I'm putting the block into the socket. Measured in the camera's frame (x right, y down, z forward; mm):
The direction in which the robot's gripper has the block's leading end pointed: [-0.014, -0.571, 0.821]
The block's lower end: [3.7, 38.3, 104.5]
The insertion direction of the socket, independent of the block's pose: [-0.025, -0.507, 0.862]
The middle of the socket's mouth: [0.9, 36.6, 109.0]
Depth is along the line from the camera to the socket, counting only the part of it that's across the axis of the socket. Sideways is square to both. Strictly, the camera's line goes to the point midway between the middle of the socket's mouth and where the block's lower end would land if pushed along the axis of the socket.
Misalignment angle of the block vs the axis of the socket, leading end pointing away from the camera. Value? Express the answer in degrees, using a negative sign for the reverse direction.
-4

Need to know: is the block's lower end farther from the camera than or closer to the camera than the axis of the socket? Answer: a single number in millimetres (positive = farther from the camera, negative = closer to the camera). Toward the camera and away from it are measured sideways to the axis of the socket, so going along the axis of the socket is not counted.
-0.7

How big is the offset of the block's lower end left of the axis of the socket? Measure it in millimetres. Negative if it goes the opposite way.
-2.7

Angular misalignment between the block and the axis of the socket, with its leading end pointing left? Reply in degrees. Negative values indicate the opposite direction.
-1
